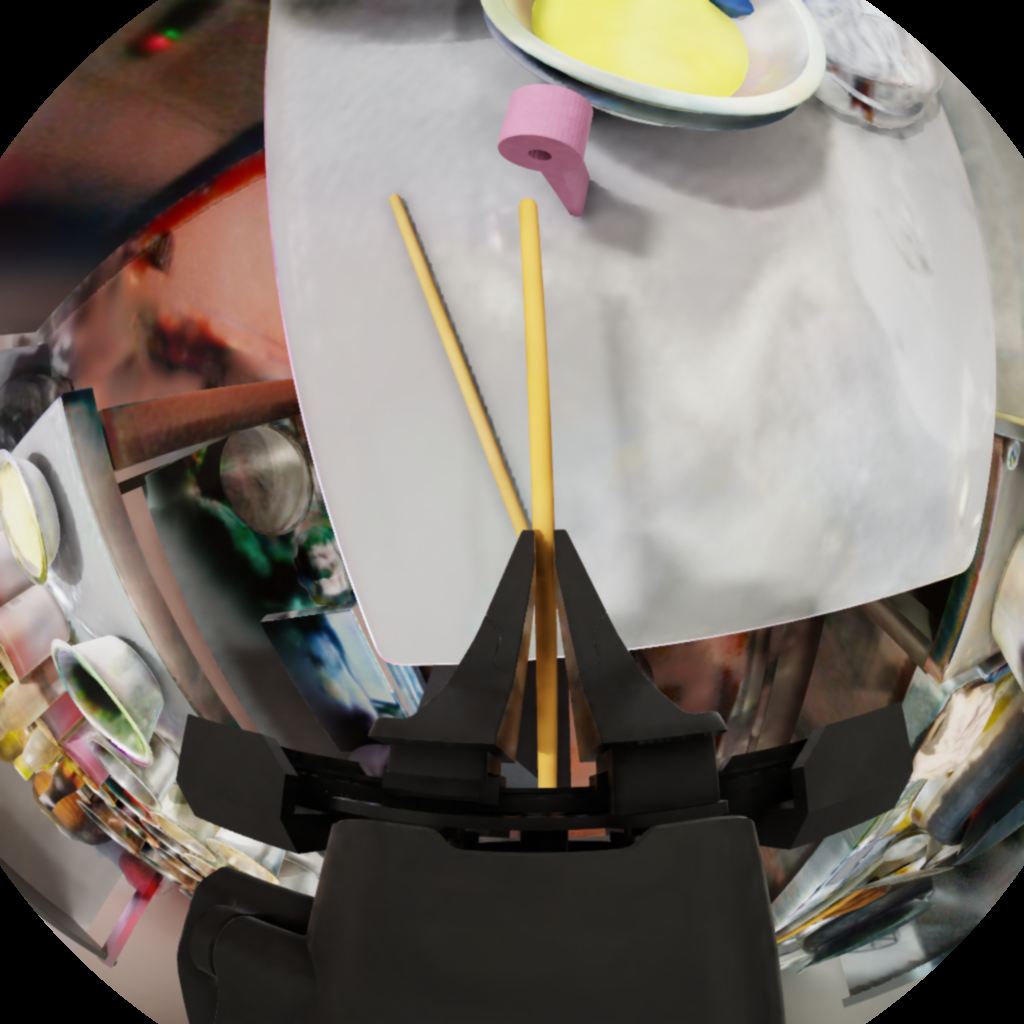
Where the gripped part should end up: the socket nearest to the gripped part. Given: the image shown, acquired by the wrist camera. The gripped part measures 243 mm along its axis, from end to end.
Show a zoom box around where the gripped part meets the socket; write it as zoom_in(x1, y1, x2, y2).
zoom_in(420, 80, 620, 280)
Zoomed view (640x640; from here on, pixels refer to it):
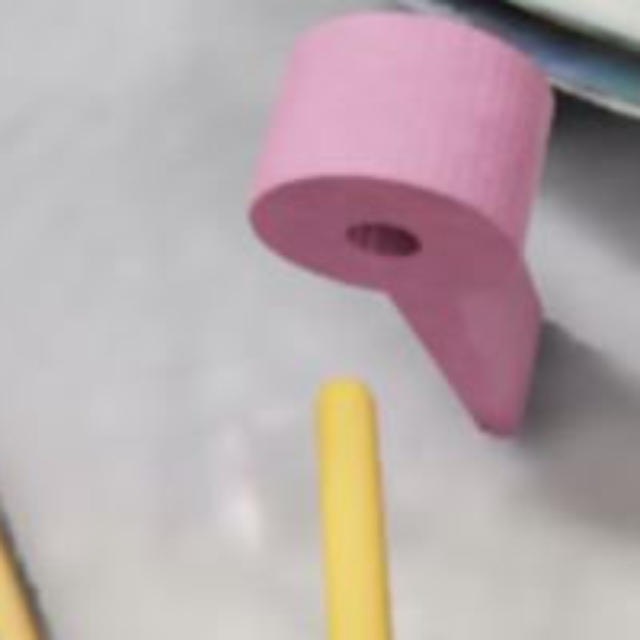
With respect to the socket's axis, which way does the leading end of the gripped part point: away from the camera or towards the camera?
away
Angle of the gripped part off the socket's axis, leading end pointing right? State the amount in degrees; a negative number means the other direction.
-13
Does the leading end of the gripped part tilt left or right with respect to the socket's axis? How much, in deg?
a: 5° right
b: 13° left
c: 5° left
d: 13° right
b
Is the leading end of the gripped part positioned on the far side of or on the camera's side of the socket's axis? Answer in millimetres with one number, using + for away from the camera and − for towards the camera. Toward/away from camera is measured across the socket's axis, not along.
-5.9
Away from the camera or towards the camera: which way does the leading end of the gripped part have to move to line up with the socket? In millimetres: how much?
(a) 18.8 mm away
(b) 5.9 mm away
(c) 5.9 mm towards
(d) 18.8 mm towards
b
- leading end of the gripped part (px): x=344, y=389
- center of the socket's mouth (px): x=383, y=240
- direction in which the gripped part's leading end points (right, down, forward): [-0.04, -0.99, -0.16]
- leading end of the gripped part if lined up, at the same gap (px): x=346, y=407
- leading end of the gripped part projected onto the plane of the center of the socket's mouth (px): x=383, y=218
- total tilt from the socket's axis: 18°
